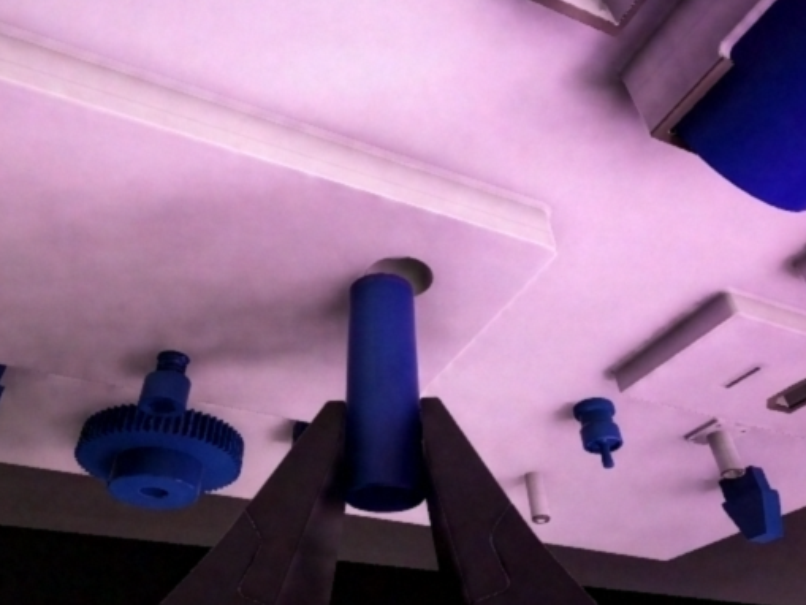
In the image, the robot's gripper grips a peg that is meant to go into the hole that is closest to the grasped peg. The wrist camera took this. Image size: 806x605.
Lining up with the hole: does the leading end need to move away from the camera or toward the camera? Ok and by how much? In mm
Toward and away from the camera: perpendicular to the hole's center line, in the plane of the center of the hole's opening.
Toward, 3.3 mm

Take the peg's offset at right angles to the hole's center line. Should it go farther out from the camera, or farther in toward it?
Farther in toward the camera, 3.3 mm.

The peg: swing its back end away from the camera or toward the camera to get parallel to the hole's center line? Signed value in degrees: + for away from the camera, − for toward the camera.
-1

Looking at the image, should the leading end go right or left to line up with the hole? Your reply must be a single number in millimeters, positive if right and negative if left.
+4.2

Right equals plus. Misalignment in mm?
-4.2 mm

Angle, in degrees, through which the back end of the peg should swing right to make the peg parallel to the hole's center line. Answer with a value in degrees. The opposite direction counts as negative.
0
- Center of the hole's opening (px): (398, 279)
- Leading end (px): (381, 291)
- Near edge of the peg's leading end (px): (380, 271)
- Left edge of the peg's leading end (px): (349, 291)
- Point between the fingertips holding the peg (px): (389, 408)
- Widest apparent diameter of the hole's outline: 69 px
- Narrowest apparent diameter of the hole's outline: 43 px
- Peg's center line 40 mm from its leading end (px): (382, 451)
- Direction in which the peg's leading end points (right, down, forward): [0.00, -0.73, 0.68]
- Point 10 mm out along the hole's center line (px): (399, 313)
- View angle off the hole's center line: 52°
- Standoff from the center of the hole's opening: 1.0 mm
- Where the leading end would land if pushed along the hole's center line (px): (381, 287)
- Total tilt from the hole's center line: 1°
